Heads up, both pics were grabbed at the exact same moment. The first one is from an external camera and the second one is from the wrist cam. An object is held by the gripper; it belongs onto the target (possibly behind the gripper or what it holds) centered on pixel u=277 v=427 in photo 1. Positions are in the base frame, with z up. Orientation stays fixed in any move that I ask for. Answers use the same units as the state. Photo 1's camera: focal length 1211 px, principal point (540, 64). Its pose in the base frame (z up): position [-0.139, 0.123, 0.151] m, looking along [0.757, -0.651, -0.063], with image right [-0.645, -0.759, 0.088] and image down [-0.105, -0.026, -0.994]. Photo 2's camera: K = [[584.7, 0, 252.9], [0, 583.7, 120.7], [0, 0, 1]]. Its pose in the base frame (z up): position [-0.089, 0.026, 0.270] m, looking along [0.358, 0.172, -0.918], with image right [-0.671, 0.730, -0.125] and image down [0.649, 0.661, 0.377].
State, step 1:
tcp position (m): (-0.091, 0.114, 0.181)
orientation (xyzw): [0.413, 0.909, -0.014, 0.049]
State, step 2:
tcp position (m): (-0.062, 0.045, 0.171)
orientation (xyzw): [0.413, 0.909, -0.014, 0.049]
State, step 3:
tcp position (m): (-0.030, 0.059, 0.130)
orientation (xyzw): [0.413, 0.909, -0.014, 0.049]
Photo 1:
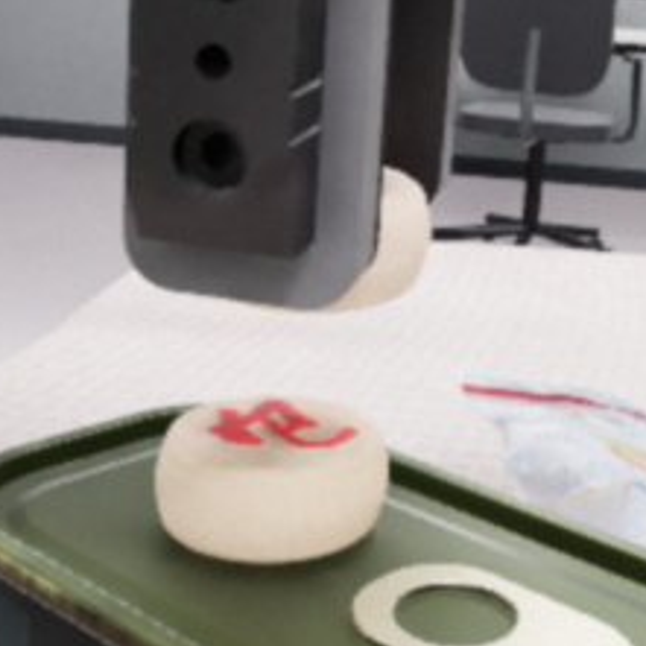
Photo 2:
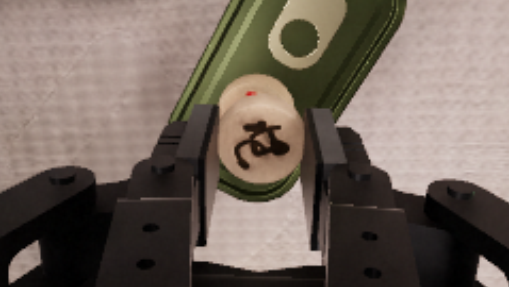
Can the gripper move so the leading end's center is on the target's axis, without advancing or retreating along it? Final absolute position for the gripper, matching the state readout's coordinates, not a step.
(-0.025, 0.058, 0.130)

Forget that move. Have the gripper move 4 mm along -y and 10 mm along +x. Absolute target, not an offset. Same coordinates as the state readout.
(-0.020, 0.055, 0.130)
